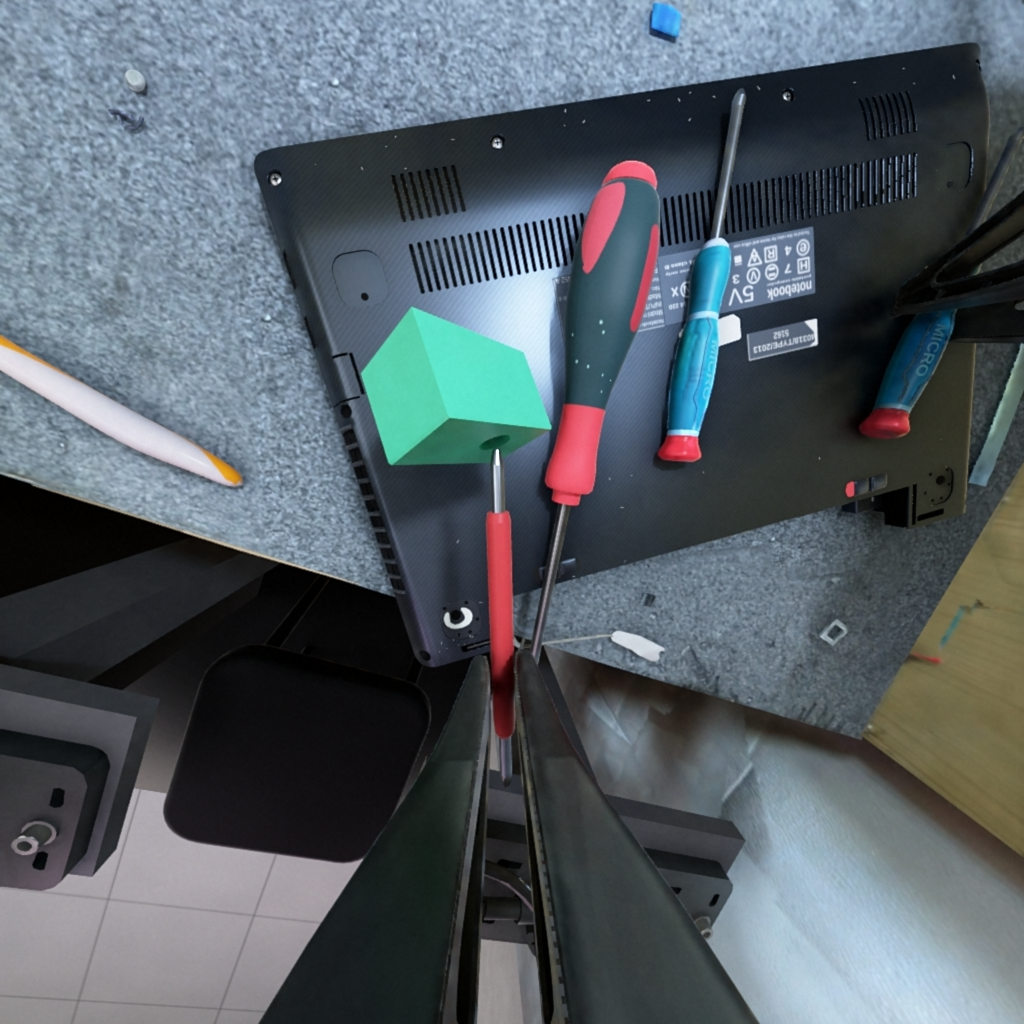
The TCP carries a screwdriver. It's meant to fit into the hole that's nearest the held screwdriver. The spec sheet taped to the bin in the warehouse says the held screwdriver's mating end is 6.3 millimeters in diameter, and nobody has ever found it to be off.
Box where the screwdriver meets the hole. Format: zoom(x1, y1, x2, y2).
zoom(450, 390, 600, 540)
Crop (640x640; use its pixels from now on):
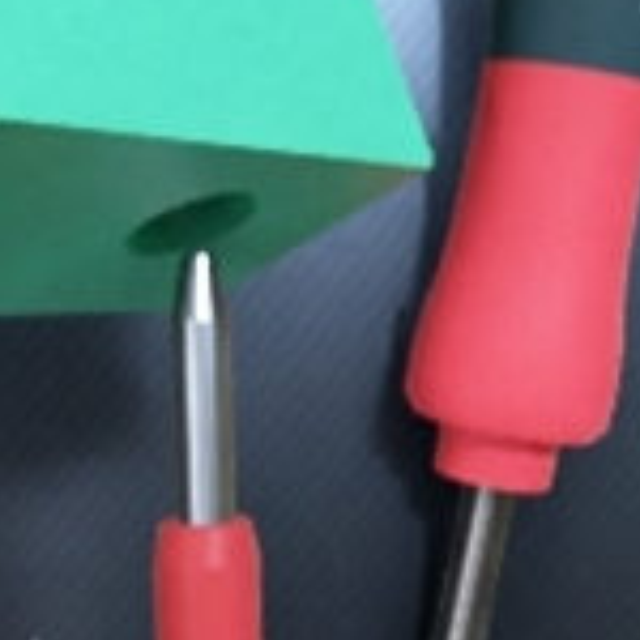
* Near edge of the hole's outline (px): (184, 202)
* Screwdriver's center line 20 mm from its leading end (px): (207, 574)
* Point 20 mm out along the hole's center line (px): (304, 547)
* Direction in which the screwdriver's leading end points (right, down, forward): [-0.02, -0.99, -0.17]
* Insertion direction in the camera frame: [-0.32, -0.94, 0.10]

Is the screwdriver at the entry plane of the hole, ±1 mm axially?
Yes
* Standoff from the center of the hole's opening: 1 mm
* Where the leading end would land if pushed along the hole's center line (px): (194, 243)

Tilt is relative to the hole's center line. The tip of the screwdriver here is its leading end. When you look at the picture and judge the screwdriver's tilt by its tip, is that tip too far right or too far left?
The tip is too far right.

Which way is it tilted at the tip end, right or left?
right

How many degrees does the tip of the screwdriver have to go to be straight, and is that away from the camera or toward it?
16°, away from the camera

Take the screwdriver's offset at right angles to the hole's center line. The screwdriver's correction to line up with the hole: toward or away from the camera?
Toward

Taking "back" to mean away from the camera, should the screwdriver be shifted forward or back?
forward
